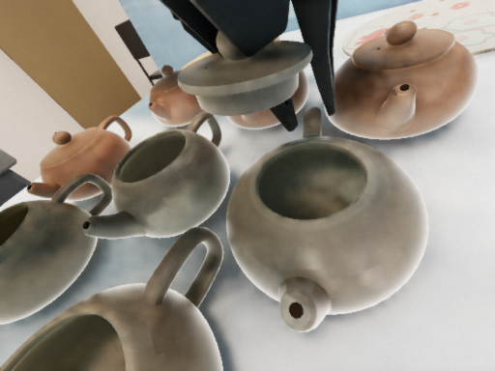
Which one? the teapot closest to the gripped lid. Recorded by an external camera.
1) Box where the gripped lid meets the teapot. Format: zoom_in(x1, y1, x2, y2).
zoom_in(170, 0, 460, 290)
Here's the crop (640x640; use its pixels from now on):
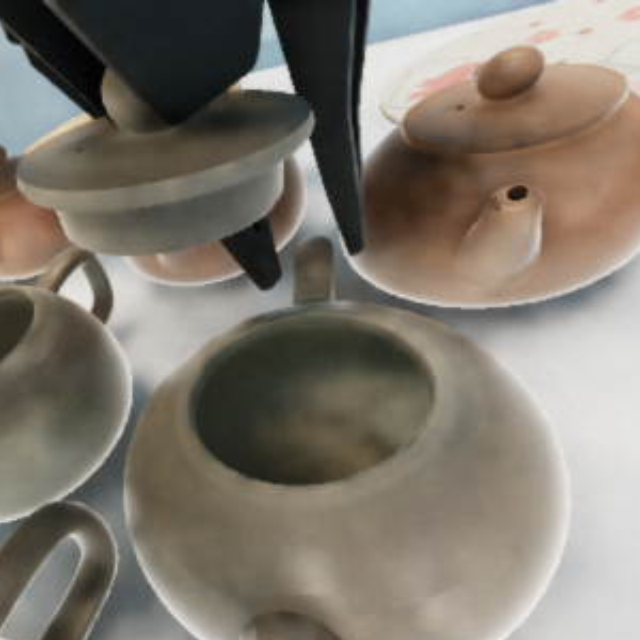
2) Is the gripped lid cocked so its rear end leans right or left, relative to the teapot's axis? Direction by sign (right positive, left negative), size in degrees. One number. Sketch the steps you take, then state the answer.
Lower end at (170, 204)
10 mm back along its center line: (158, 136)
If it were straight, that would be at (150, 139)
The difference has a component of 8.5 px right
At about 6.71 px/mm, that's 8.5 / 6.71 = 1.3 mm
Its rear end leans asin(1.3 / 10) = 7° that way, so its lower end points left
Answer: 7
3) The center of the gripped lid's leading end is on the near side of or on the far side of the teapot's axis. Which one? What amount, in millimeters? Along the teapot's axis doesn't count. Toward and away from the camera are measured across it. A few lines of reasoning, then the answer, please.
Lower end at (170, 204), teapot at (299, 386)
Gap along the axis ≈ 28.8 mm
Pushed straight in, it lands at (211, 335)
Its miss has a component of 69.7 px to the far side
Scale that way ≈ 3.46 px/mm
Offset = 69.7 / 3.46 = 20.1 mm
Answer: far side, 20.1 mm
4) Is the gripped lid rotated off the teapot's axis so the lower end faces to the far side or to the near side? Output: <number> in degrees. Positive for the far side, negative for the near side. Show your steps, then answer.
Lower end at (170, 204)
10 mm back along its center line: (158, 136)
If it were straight, that would be at (150, 139)
The difference has a component of 0.8 px to the far side
At about 2.06 px/mm, that's 0.8 / 2.06 = 0.4 mm
Its rear end leans asin(0.4 / 10) = 2° that way, so its lower end points to the near side
Answer: -2
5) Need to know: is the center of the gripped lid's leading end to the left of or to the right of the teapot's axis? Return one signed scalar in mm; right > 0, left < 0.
-14.0
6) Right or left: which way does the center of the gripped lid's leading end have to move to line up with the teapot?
right
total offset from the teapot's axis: 24.5 mm
